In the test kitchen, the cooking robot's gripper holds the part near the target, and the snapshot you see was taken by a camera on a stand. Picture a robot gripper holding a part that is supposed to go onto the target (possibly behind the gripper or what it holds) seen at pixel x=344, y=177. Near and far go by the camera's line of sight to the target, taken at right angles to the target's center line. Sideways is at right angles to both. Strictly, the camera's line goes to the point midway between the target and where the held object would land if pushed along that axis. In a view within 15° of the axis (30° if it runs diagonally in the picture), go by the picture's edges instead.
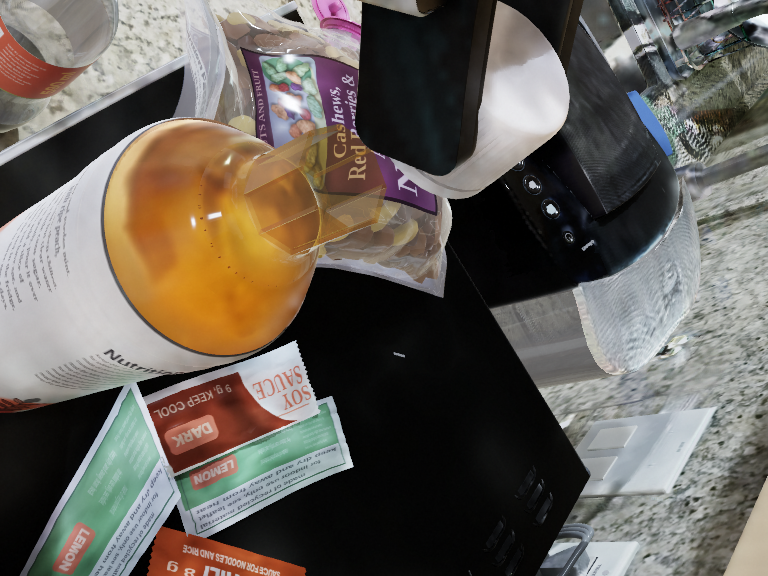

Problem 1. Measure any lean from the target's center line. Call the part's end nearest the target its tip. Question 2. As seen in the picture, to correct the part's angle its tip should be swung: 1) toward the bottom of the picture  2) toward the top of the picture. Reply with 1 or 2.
2
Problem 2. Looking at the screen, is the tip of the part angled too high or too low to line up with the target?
Too low
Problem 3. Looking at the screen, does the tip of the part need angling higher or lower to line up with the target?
Higher
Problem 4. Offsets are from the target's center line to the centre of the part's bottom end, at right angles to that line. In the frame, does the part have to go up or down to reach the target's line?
It has to go down in the frame.
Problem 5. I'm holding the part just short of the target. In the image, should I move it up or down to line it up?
down
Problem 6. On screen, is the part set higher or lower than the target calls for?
higher
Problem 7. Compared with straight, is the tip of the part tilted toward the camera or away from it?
The tip is tilted 3.4° away from the camera.
